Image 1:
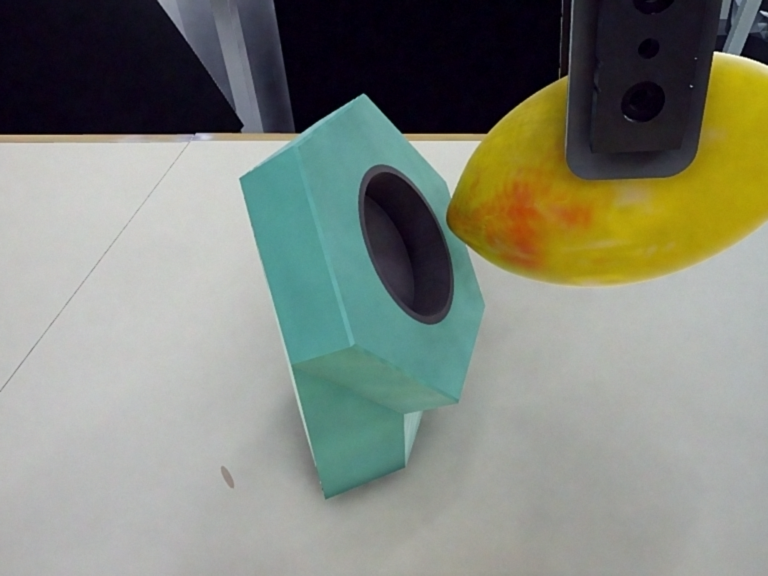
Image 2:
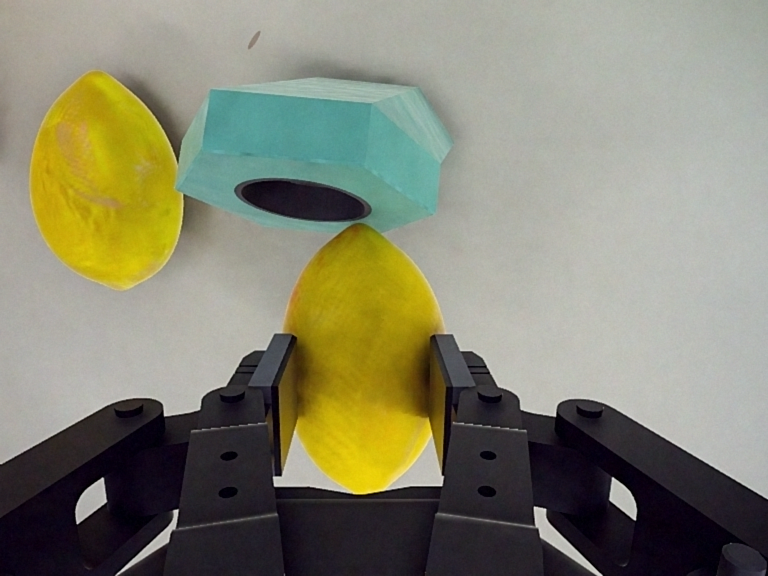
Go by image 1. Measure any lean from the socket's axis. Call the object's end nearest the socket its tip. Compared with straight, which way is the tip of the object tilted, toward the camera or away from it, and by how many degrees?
Toward the camera, 11°
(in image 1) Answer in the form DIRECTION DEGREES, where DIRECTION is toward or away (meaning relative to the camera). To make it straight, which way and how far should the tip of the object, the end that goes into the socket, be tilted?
away 11
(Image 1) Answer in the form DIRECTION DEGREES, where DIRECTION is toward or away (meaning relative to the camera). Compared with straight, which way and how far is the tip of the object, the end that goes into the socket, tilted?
toward 11
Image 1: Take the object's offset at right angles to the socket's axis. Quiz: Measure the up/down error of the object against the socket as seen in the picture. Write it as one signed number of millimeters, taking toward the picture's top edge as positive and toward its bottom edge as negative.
+1.4 mm
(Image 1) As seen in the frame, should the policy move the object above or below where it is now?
Below
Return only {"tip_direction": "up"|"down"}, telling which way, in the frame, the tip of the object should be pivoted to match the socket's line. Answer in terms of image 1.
{"tip_direction": "down"}
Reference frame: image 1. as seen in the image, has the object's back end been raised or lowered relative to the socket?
it's been lowered.
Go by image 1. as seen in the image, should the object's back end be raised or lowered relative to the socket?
it should be raised.
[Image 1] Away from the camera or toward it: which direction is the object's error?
Away from the camera.
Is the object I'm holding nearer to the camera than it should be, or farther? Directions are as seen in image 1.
It's farther than it should be.
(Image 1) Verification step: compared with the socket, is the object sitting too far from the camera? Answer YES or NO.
YES
